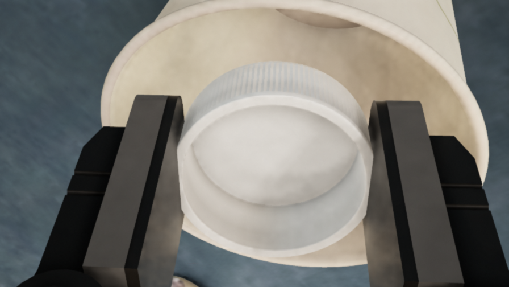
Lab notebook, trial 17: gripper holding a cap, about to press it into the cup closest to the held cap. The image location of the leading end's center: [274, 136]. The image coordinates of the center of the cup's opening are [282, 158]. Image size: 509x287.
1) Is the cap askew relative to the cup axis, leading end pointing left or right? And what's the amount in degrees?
Left, 7°

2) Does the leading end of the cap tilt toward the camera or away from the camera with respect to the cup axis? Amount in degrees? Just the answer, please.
Away, 12°

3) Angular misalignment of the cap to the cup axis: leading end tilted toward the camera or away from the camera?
Away

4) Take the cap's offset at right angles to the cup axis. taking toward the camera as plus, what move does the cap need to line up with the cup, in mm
-14.3 mm

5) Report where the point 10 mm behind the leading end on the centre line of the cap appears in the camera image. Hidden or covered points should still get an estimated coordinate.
[273, 171]

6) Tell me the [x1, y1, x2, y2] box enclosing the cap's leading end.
[186, 57, 365, 204]

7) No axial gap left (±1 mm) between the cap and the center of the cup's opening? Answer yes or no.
No

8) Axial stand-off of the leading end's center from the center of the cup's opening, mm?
8.2 mm

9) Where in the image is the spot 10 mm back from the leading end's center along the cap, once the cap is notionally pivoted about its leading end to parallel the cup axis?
[263, 179]

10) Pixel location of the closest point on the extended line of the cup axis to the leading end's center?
[274, 190]

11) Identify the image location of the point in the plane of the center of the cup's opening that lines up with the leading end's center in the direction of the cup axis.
[283, 104]

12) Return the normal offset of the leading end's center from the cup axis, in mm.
14.4 mm
